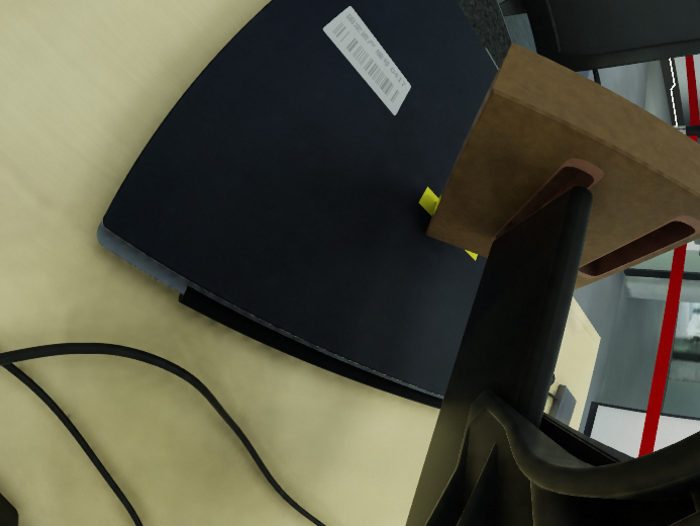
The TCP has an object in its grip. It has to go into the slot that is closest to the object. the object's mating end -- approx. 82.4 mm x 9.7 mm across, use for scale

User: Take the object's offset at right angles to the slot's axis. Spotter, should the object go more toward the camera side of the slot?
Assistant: Yes

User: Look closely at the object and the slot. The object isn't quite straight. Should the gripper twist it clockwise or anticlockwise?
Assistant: anticlockwise

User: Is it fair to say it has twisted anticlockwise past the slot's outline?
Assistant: No

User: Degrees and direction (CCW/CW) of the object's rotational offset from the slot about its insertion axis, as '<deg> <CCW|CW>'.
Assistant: 5 CW
